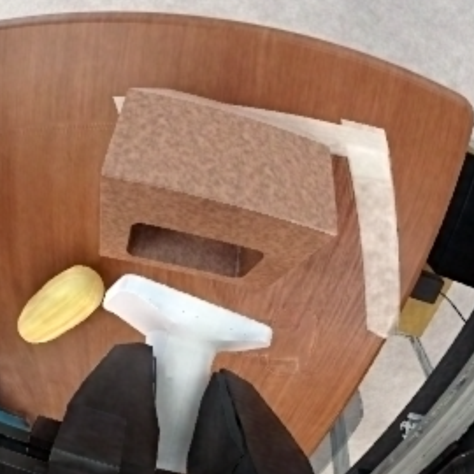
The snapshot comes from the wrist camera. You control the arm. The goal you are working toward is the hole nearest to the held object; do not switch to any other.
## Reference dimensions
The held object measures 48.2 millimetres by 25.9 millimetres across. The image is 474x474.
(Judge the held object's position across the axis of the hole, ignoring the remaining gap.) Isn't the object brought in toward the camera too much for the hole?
Yes
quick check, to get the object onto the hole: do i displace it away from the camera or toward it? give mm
away from the camera, 28.7 mm
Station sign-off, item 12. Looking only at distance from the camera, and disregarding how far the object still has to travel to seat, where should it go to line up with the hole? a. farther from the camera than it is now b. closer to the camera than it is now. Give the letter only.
a
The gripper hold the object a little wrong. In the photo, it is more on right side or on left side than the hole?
Right side
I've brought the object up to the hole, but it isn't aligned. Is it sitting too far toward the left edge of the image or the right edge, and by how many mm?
The right edge, 1.7 mm
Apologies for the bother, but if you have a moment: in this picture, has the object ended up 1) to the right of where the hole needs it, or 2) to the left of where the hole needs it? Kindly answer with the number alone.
1
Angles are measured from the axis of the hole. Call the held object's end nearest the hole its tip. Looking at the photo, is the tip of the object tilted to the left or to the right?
To the right.
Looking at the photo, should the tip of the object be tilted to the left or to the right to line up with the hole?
To the left.
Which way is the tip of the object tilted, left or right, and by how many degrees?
Right, 5 degrees
